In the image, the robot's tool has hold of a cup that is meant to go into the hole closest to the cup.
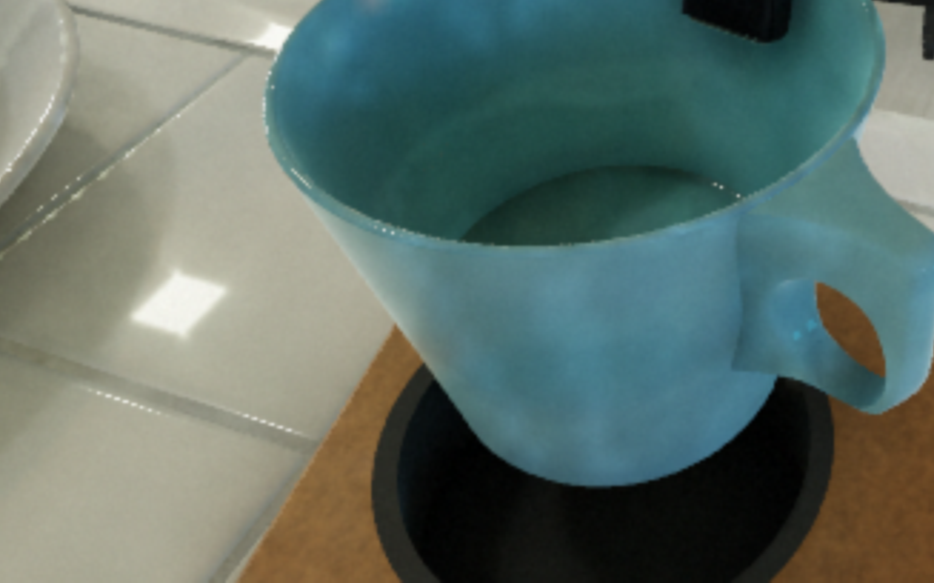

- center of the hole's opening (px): (607, 434)
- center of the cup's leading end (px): (622, 352)
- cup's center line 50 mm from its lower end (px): (596, 149)
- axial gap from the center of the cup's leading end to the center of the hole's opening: 1.2 mm
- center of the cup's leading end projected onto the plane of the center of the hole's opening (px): (622, 357)
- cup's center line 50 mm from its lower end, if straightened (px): (601, 149)
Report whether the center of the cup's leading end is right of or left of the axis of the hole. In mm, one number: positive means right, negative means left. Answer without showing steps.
4.2
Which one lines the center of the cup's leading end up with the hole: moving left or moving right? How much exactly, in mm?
left, 4.2 mm
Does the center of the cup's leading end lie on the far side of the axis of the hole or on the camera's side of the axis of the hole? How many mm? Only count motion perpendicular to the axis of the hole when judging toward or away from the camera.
far side, 17.2 mm
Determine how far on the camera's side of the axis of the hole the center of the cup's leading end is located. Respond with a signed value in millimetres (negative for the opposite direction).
-17.2
